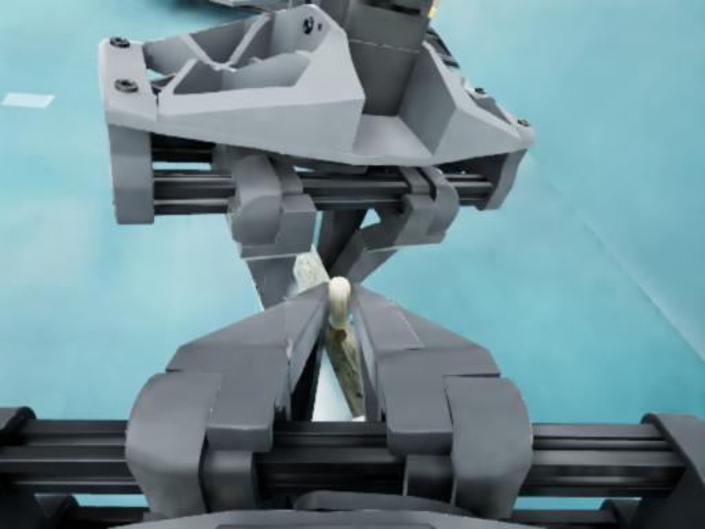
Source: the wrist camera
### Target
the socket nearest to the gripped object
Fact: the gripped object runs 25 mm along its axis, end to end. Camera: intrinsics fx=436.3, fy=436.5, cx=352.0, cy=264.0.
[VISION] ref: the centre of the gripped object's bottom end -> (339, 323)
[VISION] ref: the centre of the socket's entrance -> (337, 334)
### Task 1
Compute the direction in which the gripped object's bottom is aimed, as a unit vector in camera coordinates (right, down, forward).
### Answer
[-0.02, 0.70, 0.71]

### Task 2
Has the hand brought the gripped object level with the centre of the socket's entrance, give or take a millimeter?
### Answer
no

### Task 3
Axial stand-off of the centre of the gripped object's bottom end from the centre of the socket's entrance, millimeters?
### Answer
4 mm

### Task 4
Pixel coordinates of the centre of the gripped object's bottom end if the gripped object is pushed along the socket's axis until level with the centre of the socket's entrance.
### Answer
(336, 330)

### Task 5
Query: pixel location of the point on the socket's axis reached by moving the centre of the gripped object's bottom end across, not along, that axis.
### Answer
(340, 327)

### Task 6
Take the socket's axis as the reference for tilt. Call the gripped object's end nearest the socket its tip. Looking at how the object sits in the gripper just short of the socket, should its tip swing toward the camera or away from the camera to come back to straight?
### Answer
Its tip should swing 7° toward the camera.

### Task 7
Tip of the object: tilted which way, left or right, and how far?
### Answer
14° to the right

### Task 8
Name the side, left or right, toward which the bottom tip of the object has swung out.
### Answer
right

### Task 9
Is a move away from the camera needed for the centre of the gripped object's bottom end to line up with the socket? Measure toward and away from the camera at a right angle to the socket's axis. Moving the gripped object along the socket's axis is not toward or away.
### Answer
no

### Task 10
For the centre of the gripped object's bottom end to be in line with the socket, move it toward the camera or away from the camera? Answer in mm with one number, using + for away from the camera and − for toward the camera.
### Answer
-2
